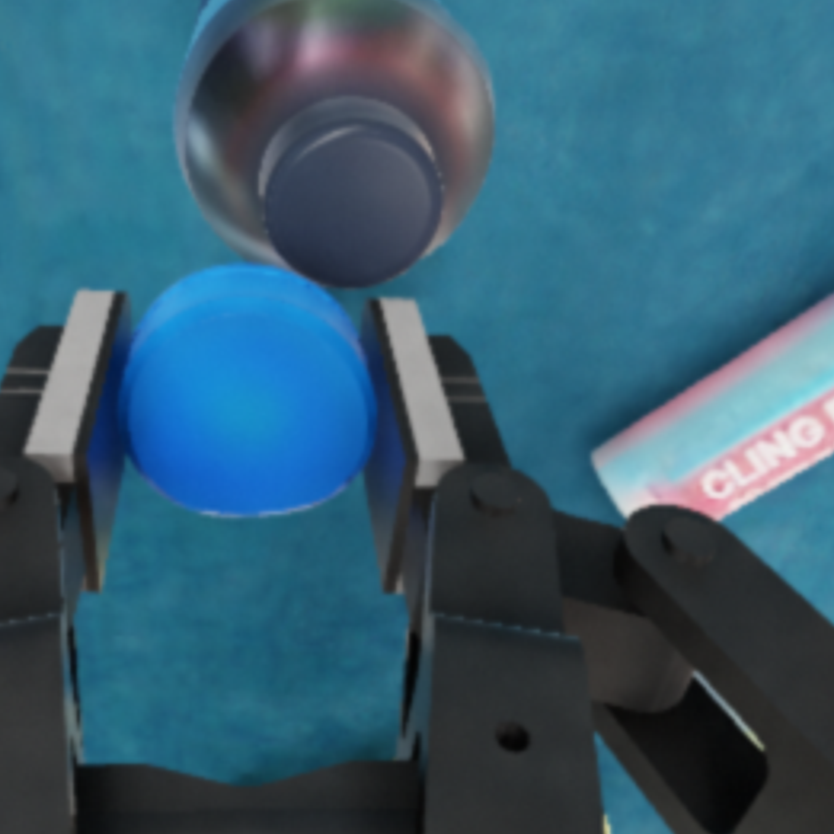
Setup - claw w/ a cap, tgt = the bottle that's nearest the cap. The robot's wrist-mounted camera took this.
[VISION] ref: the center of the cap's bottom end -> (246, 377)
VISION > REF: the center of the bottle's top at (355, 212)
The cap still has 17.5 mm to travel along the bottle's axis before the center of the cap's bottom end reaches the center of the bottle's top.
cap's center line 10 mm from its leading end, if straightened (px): (245, 416)
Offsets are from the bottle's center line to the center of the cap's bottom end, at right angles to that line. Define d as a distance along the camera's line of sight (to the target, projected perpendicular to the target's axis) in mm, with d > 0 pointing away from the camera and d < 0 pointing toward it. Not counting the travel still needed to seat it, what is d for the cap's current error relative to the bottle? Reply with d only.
16.9
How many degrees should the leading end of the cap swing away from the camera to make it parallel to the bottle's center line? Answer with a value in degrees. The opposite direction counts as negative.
-8
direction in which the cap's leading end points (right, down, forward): [-0.06, -0.38, 0.92]
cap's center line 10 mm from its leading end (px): (246, 407)
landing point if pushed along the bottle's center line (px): (248, 320)
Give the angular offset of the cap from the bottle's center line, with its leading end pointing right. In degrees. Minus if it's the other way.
-2
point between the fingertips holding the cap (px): (246, 372)
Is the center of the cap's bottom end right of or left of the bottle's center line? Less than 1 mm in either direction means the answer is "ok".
left
